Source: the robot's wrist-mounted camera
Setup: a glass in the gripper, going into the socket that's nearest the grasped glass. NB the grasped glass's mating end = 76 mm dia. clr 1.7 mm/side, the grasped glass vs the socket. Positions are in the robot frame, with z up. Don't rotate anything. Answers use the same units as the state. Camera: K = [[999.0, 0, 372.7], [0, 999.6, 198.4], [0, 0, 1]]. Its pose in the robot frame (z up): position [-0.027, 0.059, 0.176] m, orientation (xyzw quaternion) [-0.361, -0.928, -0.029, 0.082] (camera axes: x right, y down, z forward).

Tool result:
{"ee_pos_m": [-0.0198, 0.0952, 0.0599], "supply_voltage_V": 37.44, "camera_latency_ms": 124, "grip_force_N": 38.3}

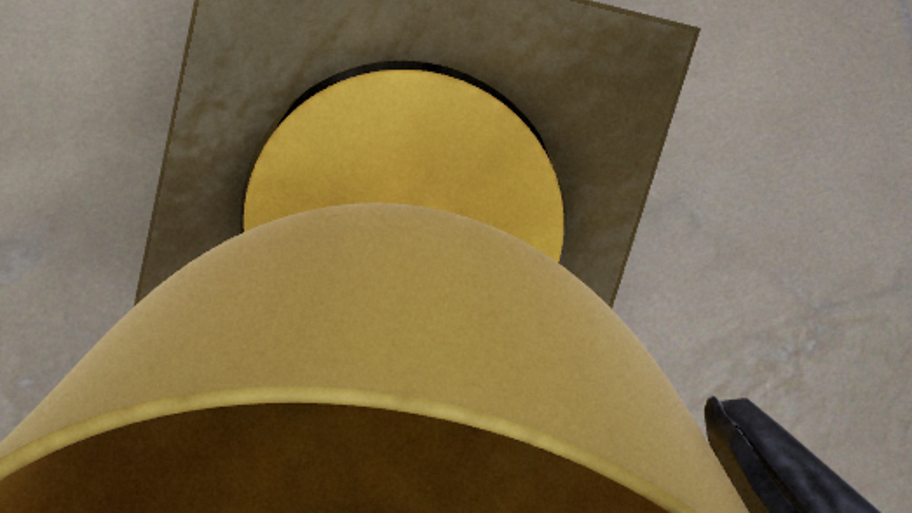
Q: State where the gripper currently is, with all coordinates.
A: [-0.0198, 0.0952, 0.0599]

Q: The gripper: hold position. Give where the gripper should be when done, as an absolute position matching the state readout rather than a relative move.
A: [-0.0198, 0.0952, 0.0599]
